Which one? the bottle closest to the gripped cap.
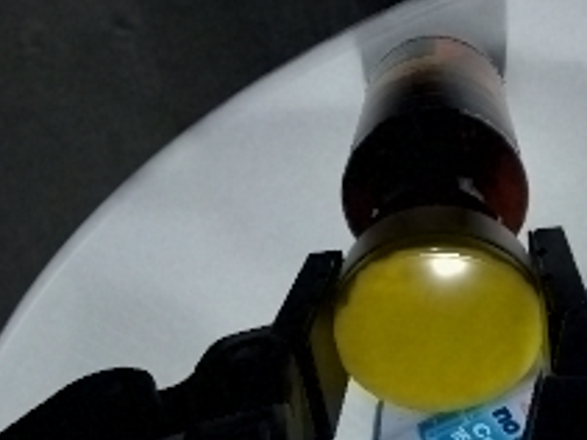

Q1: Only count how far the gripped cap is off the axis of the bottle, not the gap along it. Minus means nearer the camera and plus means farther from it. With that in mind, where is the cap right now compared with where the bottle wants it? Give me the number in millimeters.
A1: -4.3 mm

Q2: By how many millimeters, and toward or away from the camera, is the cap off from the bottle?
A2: 4.3 mm toward the camera.

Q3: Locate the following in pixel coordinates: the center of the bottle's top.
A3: (435, 248)

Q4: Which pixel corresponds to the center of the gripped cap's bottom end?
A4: (438, 291)

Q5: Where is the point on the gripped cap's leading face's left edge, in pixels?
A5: (339, 292)

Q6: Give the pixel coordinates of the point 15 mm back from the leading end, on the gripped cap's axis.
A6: (438, 338)

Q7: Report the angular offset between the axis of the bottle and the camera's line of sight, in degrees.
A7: 30.5°

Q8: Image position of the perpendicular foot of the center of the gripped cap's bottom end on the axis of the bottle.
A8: (435, 309)

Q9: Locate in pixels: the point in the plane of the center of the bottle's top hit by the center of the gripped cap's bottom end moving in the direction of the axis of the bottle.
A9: (438, 231)

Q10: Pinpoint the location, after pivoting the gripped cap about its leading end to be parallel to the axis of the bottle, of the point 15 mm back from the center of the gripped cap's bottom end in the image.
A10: (438, 337)

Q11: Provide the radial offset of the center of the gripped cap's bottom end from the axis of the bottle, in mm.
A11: 4.4 mm
